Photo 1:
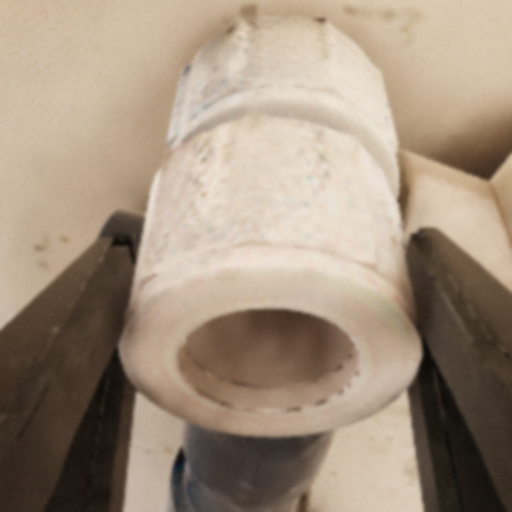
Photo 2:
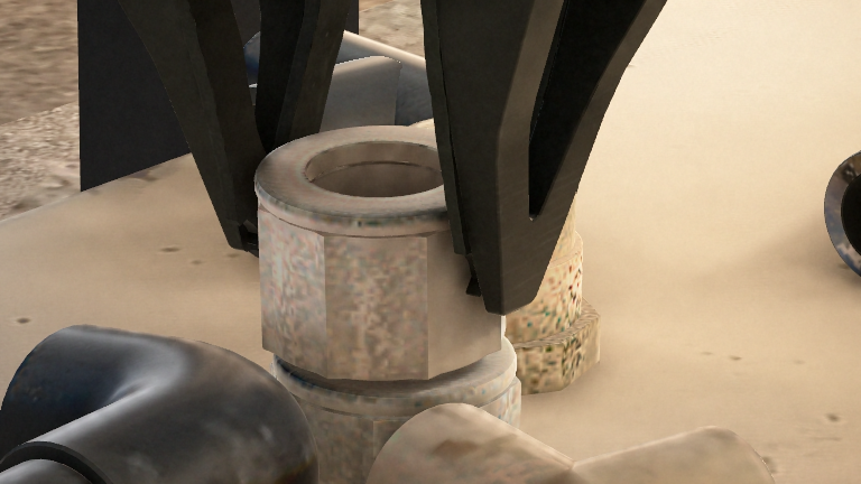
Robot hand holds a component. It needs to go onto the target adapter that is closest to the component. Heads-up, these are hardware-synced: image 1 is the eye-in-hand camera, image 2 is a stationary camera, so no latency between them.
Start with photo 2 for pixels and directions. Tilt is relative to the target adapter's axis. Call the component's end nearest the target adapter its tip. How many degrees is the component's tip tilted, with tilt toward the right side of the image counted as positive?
1.7°
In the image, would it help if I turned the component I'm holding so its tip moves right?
No
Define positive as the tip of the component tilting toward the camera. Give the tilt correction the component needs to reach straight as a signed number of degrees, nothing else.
3.0
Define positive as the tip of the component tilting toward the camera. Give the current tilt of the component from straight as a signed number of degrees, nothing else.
-3.0
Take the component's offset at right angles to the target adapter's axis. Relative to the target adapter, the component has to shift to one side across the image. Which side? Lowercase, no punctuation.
right
